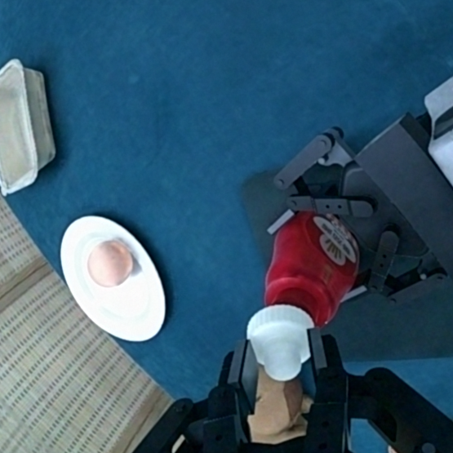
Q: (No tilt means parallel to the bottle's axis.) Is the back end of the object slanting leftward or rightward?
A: It slants rightward.
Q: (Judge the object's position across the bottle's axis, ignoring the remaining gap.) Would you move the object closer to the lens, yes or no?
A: Yes
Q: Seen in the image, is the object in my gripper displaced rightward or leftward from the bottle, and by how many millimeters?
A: Leftward, 3 mm
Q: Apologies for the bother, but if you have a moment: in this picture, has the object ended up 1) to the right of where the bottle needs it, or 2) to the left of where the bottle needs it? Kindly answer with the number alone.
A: 2
